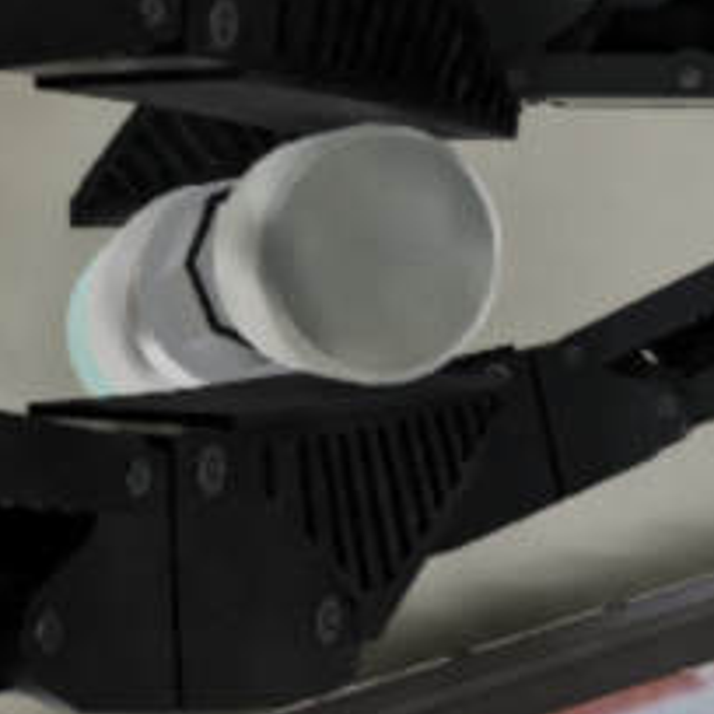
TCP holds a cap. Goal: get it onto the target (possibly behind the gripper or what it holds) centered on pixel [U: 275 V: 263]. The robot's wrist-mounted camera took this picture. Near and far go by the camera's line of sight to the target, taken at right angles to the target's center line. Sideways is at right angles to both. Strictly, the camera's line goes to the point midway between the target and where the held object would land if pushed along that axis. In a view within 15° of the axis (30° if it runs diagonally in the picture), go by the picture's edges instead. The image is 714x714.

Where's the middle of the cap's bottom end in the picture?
(326, 254)

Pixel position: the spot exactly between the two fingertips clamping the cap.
(413, 255)

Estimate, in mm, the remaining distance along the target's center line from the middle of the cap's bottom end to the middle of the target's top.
Unclear when looking along the axis: roughly 0 to 17 mm. A side view would settle it.

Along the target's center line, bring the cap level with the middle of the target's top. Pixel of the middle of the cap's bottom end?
(312, 261)

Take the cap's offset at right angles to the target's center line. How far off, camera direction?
4.7 mm too far from the camera.

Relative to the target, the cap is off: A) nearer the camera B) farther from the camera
B

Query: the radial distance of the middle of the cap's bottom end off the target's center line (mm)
5.1 mm
